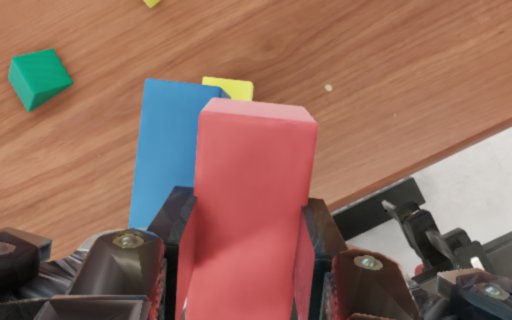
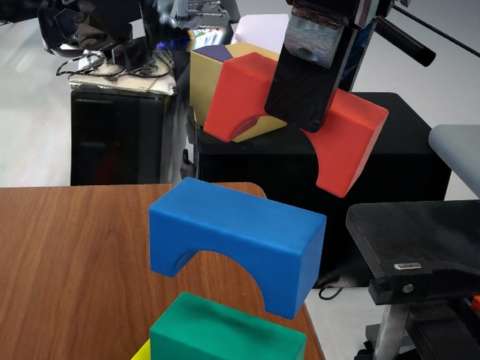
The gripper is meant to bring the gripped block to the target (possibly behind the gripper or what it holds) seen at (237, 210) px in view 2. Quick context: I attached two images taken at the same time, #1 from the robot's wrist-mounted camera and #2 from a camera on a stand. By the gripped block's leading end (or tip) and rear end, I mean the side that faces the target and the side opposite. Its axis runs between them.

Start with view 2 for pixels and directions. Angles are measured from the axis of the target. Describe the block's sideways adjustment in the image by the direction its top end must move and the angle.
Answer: Left, 14°

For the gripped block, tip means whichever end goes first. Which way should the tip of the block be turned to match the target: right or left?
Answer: Right

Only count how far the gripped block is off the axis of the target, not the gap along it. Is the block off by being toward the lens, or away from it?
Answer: Away from the lens, 25.7 mm.

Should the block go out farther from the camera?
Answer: No

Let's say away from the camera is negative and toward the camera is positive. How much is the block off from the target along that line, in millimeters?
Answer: -25.7 mm

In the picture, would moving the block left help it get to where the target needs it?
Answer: Yes

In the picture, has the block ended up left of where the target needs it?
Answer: No

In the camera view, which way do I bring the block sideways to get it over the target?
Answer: To the left
